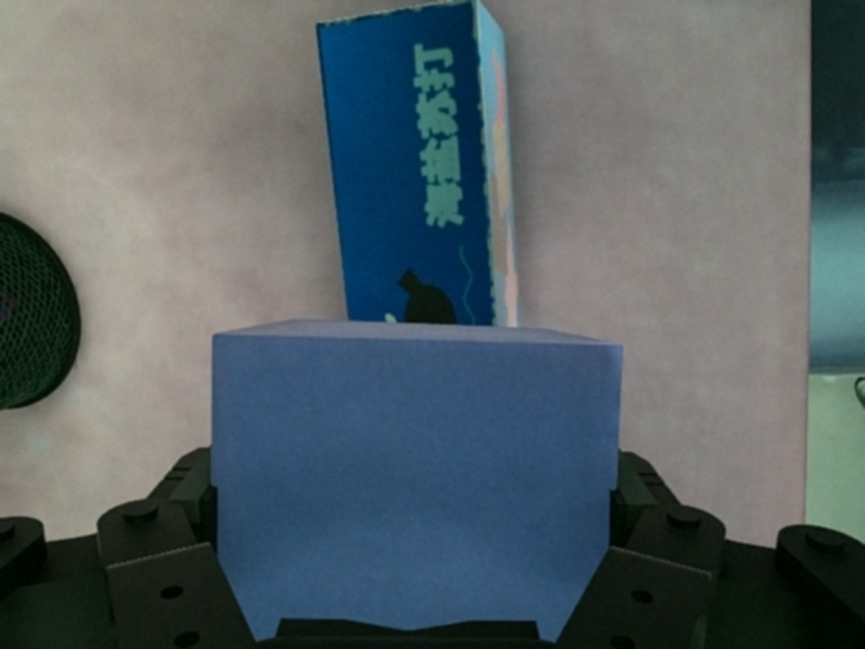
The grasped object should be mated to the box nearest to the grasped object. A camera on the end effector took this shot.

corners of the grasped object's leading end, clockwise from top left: (292, 318), (550, 328), (538, 585), (283, 576)
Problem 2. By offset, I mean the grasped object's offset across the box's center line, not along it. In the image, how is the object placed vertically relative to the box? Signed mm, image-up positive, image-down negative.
-13 mm
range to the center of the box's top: 20.6 cm
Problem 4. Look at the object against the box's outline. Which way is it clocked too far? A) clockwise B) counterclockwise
A
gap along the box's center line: 20 mm
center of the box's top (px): (426, 386)
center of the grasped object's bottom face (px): (416, 453)
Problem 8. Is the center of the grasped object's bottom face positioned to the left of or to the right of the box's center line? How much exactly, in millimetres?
right, 1 mm
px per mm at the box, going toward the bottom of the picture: 3.3
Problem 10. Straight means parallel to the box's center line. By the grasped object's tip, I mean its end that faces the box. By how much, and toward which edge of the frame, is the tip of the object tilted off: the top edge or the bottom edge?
10° toward the bottom edge
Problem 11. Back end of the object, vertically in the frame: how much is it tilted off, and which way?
10°, up
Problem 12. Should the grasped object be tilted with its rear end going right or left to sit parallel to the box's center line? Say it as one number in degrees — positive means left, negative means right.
+12
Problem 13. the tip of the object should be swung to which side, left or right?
right
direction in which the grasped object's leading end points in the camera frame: [-0.01, -0.03, 1.00]
